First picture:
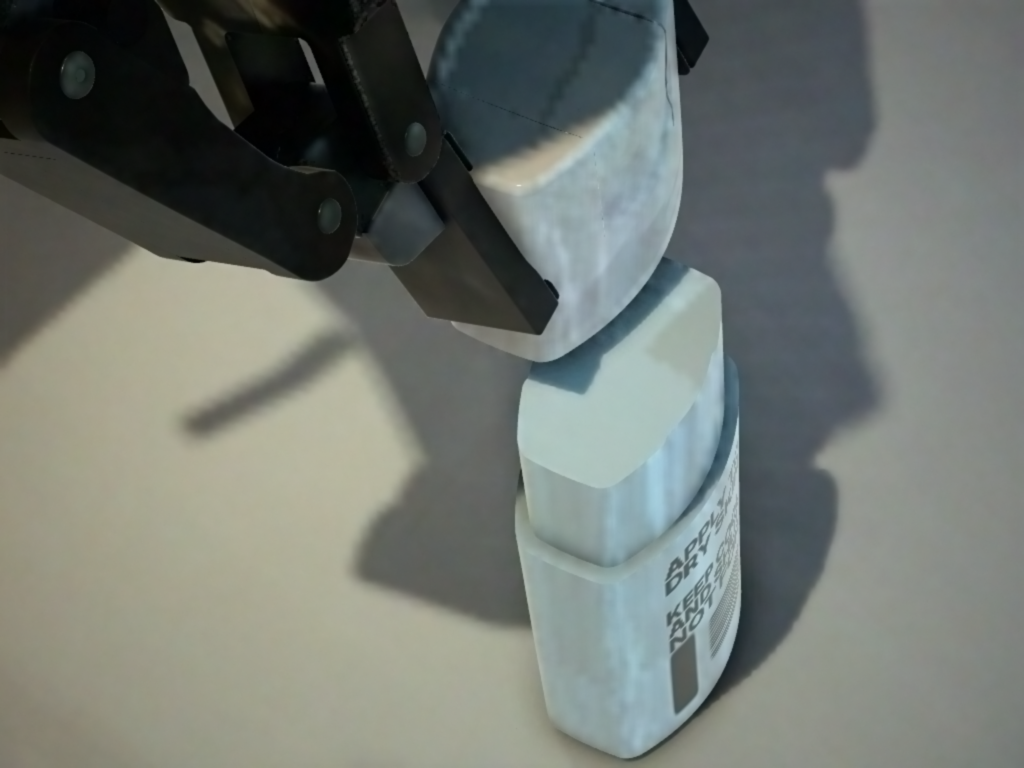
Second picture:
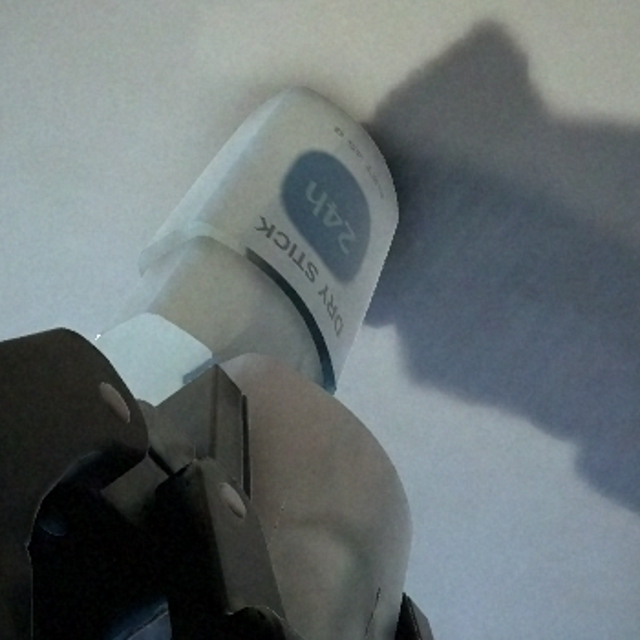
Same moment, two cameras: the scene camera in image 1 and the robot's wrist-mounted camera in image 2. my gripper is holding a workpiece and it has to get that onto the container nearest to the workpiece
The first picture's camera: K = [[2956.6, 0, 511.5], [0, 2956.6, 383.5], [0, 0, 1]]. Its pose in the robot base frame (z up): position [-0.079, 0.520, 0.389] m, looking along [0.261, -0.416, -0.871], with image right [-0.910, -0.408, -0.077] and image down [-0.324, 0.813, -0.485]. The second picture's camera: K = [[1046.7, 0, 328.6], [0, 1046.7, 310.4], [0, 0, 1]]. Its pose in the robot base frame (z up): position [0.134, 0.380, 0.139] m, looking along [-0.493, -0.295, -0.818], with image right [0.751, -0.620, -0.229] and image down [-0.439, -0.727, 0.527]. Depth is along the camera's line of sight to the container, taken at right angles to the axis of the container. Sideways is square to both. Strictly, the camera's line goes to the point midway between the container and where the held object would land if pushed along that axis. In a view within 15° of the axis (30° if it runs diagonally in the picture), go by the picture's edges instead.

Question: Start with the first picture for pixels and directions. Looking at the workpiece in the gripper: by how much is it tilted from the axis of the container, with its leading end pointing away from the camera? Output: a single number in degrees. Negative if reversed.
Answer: -1
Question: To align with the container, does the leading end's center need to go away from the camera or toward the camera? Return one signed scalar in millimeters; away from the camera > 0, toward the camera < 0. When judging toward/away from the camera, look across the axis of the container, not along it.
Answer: -20.0
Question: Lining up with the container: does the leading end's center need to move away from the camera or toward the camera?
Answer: toward
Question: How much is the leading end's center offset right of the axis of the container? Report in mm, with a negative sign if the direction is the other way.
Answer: -5.8
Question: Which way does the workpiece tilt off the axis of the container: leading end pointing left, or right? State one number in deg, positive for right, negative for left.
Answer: 1
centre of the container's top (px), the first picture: (619, 365)
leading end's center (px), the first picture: (566, 231)
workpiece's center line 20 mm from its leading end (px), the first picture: (556, 156)
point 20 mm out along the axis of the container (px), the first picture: (613, 296)
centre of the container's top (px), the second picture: (190, 414)
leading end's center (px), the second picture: (298, 467)
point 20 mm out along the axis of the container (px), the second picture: (146, 492)
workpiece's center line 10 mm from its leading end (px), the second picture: (283, 509)
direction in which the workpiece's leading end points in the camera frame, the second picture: [0.21, -0.53, 0.82]
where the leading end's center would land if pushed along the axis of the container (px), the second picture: (308, 441)
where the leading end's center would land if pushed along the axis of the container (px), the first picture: (568, 254)
